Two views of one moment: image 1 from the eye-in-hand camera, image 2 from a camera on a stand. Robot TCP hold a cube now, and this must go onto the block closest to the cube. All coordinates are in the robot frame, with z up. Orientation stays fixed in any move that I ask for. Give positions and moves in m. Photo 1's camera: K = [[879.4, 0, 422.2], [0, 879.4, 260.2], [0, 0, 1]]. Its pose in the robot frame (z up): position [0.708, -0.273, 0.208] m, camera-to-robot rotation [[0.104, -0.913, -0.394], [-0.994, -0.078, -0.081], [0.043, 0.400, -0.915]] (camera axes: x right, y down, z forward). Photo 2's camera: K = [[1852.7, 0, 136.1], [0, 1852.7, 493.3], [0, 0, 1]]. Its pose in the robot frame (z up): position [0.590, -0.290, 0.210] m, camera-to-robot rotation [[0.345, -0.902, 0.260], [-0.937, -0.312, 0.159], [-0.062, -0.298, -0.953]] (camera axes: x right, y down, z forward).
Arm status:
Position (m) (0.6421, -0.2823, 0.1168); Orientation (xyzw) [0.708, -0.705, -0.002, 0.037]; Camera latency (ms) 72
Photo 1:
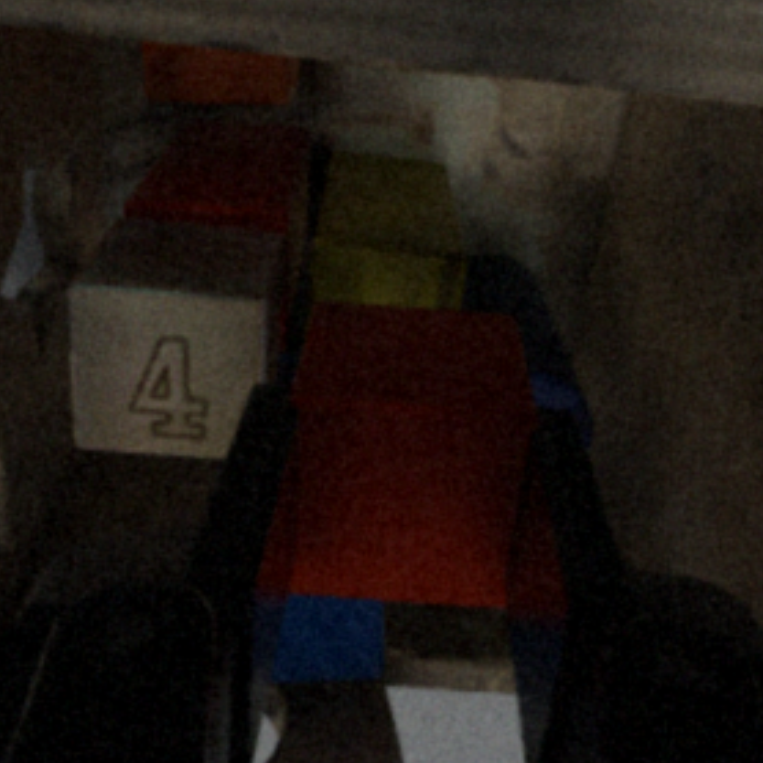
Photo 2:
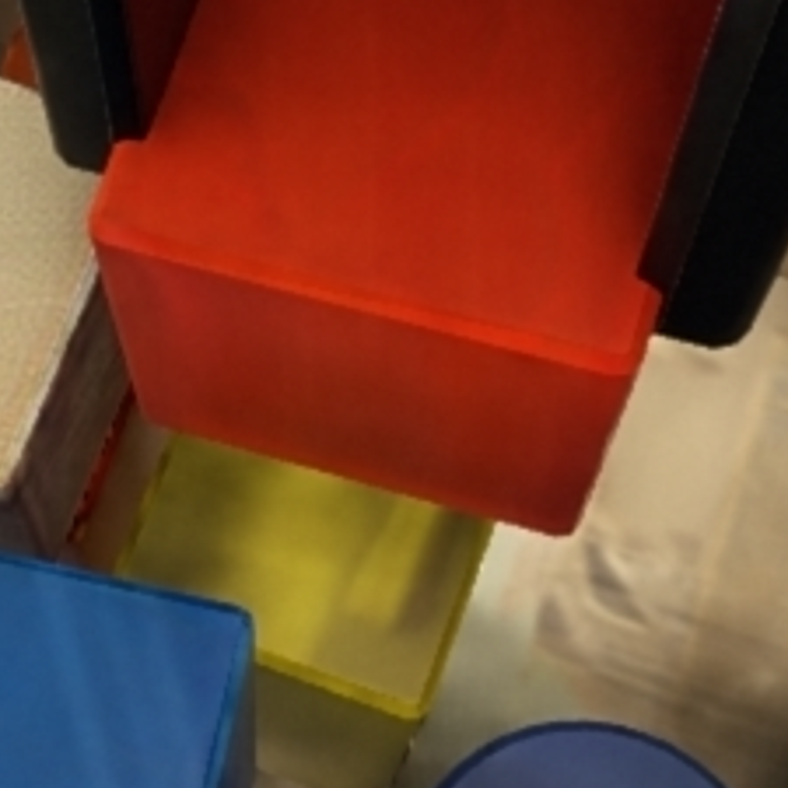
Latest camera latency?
72 ms

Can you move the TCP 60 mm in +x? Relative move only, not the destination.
(0.0600, 0.0000, 0.0000)
